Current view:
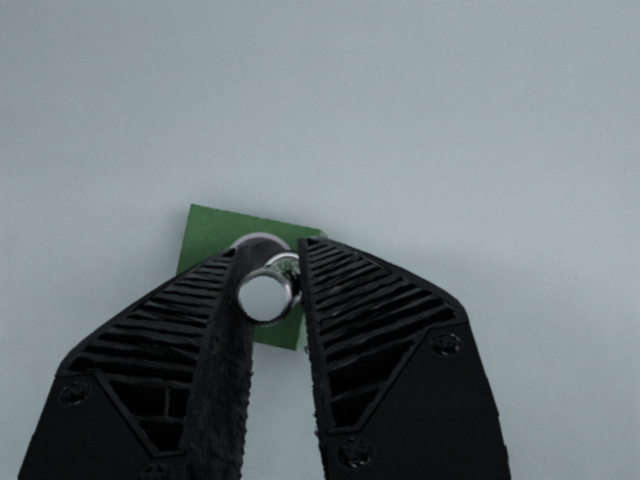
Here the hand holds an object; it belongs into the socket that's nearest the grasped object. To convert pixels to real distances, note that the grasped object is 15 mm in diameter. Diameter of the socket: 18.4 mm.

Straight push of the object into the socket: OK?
Not yet. Swing the object's back end 3° left and 4° up in the image, pivoting on its leading end. Move the object 8 mm left and 2 mm up in the image. Then push it straight in.
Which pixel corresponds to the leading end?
[288, 277]
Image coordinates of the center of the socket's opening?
[259, 270]
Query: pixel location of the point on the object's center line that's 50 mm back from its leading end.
[268, 294]
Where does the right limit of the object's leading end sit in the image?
[316, 277]
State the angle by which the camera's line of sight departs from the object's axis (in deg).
6°
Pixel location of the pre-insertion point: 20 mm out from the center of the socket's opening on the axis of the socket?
[244, 269]
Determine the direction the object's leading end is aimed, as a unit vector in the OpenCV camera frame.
[0.03, -0.01, 1.00]
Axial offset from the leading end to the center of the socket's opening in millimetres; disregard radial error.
Unclear from nearly end-on: about 0 to 8 mm. A side view would settle it.
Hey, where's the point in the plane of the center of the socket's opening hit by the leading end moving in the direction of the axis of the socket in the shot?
[289, 277]
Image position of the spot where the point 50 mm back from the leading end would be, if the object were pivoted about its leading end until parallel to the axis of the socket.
[253, 276]
